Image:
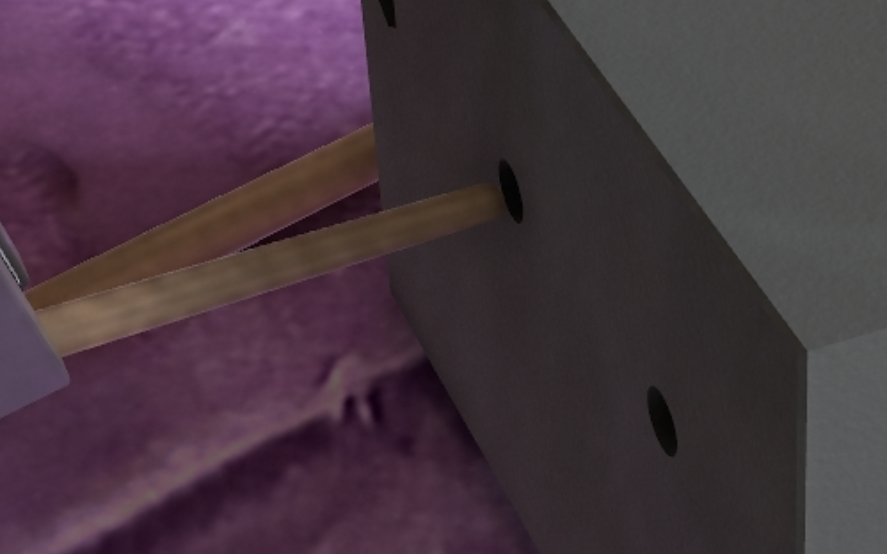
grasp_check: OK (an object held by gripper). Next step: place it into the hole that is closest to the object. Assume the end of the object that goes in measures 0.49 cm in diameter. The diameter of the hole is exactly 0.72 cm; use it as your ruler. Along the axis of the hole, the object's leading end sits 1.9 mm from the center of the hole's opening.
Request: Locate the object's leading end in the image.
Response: (501, 197)

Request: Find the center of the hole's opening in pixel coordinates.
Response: (510, 191)

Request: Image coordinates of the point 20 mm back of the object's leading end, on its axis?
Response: (324, 250)

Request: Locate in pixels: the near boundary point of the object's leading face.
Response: (506, 195)

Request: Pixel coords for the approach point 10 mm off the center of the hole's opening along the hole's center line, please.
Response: (422, 215)

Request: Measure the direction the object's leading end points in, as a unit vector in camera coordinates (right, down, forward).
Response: [0.94, -0.28, 0.20]

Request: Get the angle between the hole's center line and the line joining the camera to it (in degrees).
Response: 75.1

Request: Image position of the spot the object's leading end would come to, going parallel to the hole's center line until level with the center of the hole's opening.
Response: (518, 192)

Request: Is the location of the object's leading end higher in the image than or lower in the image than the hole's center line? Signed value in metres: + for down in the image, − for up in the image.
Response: 0.000

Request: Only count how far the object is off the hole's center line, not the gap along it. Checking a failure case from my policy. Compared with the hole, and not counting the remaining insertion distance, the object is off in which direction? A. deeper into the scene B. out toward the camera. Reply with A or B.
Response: B
